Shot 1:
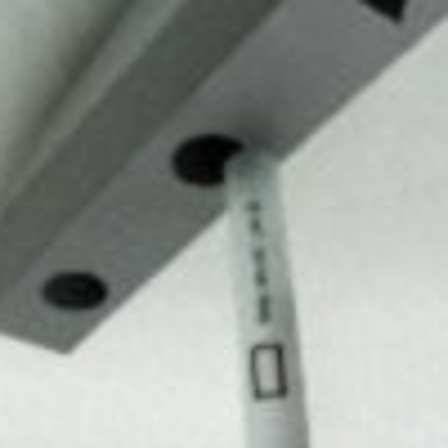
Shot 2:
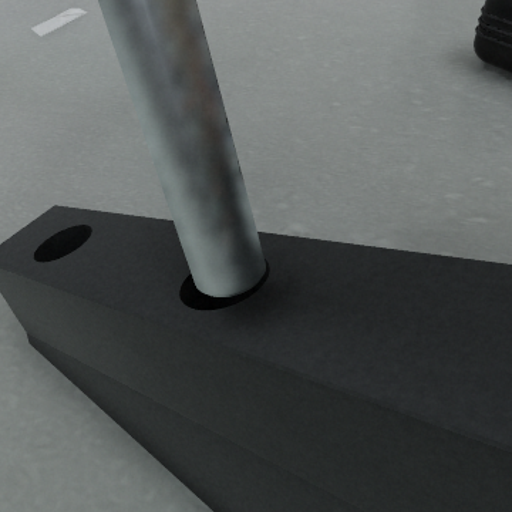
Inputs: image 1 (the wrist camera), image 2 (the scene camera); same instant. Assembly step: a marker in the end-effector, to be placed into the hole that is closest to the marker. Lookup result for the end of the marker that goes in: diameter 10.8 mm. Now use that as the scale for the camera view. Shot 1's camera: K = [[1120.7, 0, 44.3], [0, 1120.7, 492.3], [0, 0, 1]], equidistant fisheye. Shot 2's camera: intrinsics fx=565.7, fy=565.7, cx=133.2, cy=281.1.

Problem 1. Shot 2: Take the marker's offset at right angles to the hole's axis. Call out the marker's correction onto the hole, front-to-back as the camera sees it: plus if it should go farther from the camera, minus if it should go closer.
+8.5 mm
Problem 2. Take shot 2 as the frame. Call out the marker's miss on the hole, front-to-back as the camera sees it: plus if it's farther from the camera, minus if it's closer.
-8.5 mm
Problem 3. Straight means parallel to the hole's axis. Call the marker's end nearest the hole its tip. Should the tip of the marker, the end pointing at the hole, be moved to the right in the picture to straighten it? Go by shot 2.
Yes
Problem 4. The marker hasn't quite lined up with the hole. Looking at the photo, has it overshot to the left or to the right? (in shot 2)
It has overshot to the right.
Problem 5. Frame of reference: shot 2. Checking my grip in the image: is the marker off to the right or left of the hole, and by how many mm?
Right, 1.2 mm
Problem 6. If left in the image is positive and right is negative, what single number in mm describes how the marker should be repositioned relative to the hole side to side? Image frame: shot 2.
+1.2 mm
